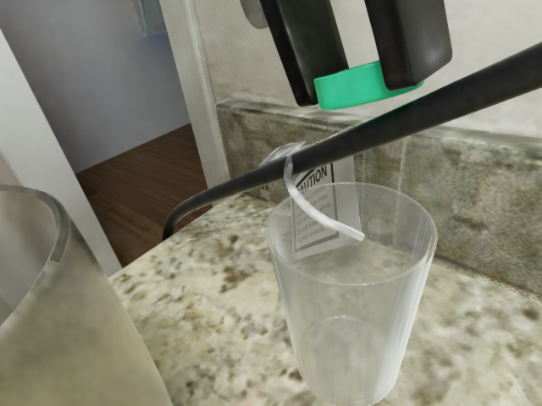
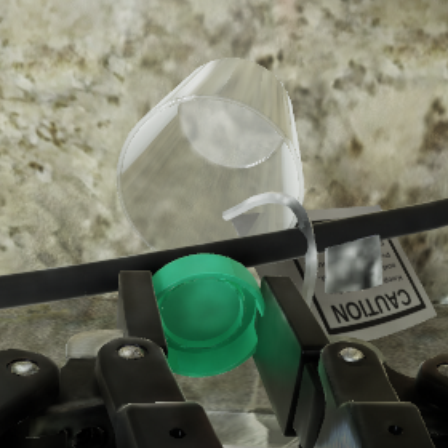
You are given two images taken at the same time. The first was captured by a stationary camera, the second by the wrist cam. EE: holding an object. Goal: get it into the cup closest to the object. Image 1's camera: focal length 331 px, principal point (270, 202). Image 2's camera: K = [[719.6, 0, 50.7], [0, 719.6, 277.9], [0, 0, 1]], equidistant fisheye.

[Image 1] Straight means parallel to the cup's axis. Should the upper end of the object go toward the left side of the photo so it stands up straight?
No
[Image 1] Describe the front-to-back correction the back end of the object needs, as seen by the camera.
Leaning toward the camera
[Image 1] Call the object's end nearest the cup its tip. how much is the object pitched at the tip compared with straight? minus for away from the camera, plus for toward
+12°
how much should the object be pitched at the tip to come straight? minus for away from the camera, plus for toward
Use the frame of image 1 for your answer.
-12°
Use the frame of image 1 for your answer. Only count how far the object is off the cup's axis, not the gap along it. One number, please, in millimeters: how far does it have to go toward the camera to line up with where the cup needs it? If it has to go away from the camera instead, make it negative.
+16 mm
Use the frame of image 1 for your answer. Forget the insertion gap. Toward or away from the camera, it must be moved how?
Toward the camera
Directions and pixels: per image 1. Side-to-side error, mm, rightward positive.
6 mm
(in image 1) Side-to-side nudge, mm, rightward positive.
-6 mm
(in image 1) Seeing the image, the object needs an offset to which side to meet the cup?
The left
